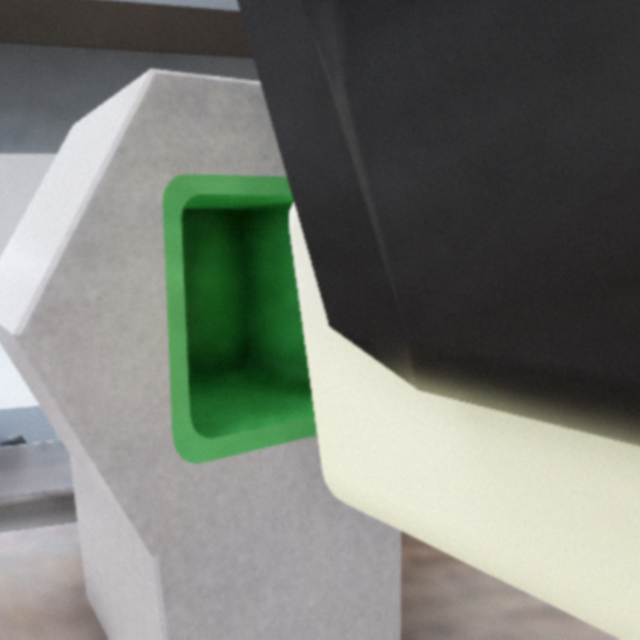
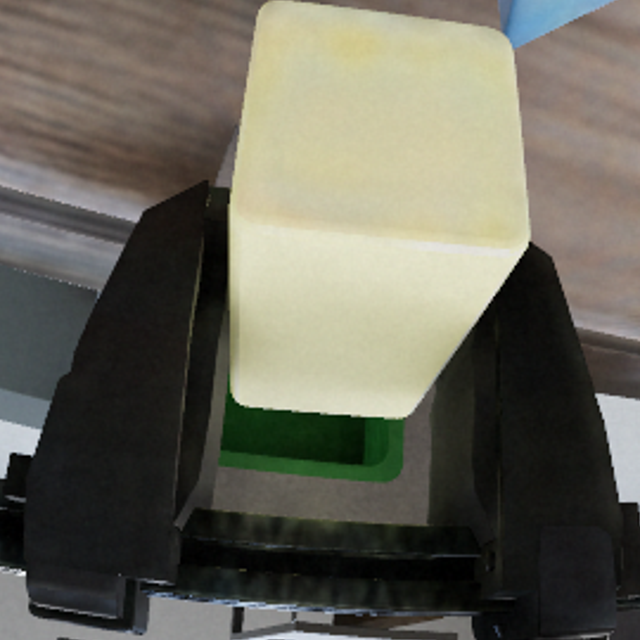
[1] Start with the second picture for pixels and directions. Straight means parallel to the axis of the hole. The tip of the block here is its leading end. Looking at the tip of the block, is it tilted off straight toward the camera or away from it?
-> Away
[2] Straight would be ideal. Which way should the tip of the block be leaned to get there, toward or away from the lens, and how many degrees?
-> Toward the lens, 4.4°
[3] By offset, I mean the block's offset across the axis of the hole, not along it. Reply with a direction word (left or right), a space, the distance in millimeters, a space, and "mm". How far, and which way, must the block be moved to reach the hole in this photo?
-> left 2.1 mm
